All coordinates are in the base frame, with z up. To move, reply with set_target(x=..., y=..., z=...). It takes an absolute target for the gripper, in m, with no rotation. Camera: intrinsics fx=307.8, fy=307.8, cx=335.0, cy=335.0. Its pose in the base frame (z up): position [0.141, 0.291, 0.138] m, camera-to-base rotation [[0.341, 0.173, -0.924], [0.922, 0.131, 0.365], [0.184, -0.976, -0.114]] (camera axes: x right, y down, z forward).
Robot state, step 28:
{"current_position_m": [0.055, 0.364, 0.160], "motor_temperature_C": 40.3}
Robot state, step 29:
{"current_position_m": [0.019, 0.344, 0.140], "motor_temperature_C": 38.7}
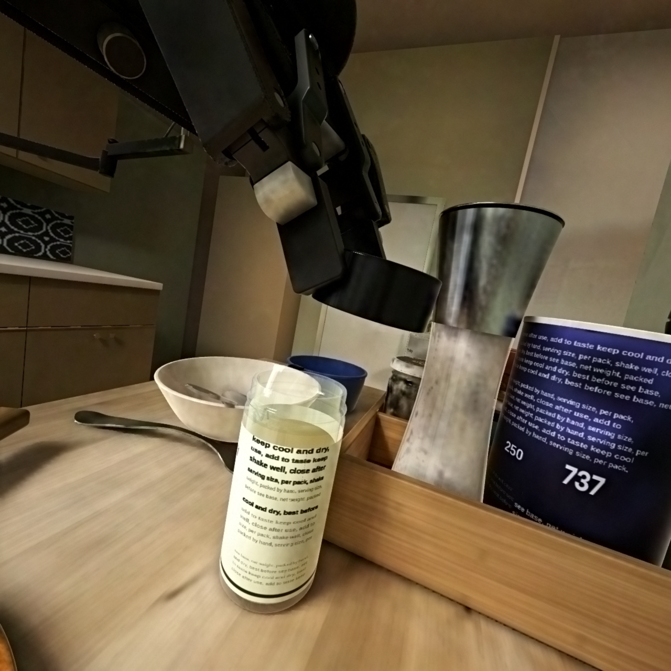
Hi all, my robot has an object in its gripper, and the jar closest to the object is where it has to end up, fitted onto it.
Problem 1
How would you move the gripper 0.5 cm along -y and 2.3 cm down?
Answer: set_target(x=0.019, y=0.339, z=0.117)
